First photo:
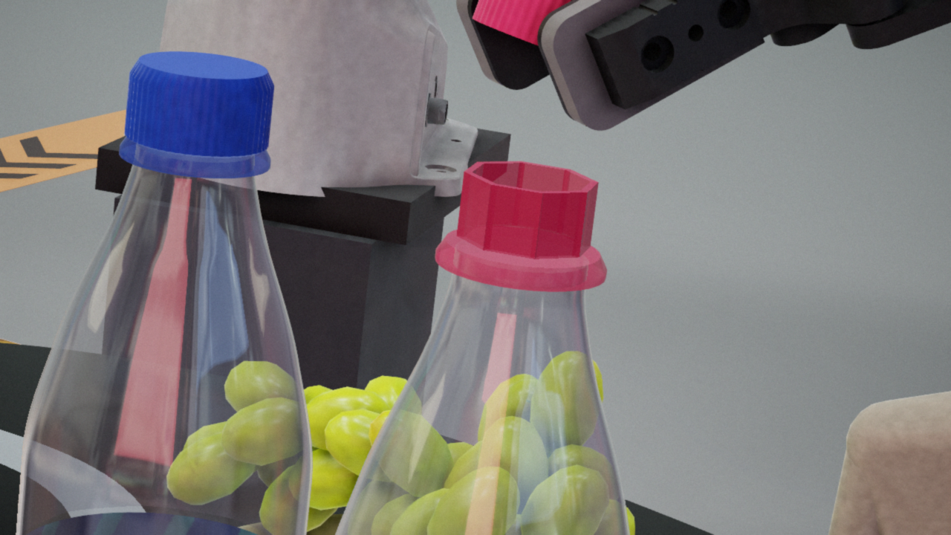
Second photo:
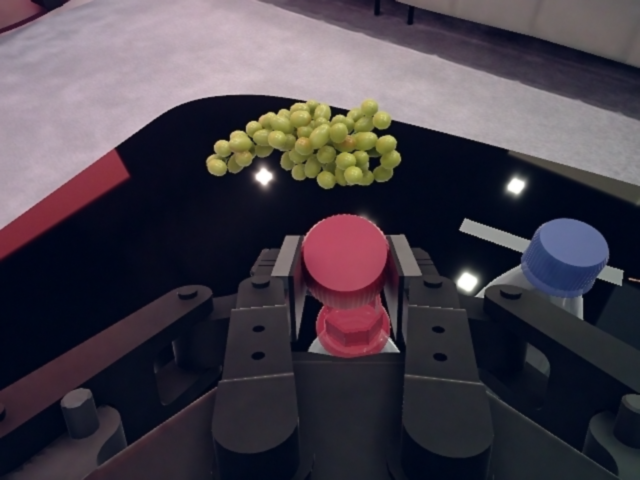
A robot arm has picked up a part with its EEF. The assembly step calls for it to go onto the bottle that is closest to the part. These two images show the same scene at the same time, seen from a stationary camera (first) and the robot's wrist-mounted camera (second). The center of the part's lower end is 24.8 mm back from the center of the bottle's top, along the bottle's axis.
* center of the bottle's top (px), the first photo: (531, 176)
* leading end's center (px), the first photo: (551, 47)
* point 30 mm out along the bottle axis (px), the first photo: (551, 16)
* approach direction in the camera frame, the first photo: [-0.11, 0.96, 0.25]
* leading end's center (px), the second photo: (345, 268)
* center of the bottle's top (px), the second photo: (352, 305)
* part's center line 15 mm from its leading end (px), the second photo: (345, 252)
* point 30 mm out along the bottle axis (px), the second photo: (351, 260)
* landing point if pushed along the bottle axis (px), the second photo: (346, 304)
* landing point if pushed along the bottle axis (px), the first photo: (534, 180)
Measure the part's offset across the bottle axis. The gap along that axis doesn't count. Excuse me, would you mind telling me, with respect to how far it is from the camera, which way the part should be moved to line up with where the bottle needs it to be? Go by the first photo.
Farther from the camera
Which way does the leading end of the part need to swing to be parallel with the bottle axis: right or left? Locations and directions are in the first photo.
right
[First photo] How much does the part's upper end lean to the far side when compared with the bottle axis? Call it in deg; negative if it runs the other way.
8
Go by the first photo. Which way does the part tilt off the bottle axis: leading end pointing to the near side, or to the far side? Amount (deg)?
near side, 8 deg
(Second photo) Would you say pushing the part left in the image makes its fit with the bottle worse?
Yes
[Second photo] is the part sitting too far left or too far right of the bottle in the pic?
too far left
